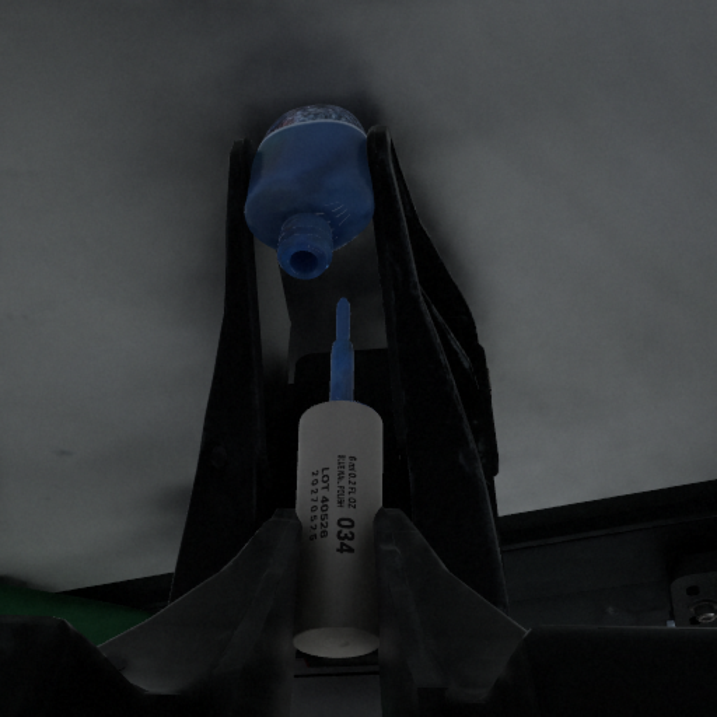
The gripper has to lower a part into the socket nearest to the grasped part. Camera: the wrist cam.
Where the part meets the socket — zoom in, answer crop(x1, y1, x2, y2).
crop(240, 210, 420, 390)
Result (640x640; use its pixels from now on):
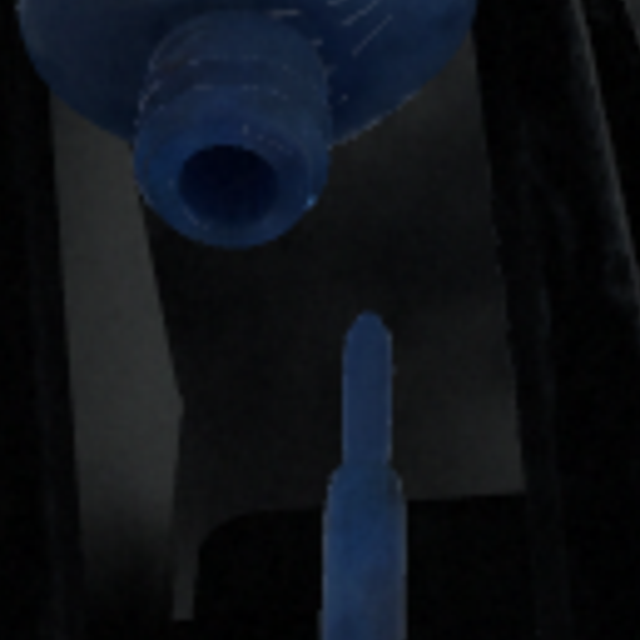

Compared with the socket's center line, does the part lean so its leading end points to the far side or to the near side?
near side

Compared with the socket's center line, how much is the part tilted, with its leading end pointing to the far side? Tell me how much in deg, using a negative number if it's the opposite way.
-4

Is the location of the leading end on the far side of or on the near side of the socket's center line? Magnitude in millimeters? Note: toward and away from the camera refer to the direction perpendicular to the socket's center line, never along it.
5.5 mm to the far side

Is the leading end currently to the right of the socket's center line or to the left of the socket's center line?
right

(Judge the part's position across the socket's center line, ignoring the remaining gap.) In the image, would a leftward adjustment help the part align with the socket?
Yes

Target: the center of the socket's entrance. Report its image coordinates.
[228, 186]

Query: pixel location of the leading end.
[369, 320]

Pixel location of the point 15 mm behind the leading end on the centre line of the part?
[365, 500]

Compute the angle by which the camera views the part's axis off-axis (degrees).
46

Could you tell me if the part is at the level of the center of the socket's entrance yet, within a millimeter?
no

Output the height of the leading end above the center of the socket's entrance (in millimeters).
5.8

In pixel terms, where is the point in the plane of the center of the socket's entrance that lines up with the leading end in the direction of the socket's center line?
[370, 259]

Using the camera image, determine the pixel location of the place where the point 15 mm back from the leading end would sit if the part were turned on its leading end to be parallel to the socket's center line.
[364, 489]

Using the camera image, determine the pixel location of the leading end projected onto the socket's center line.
[223, 246]
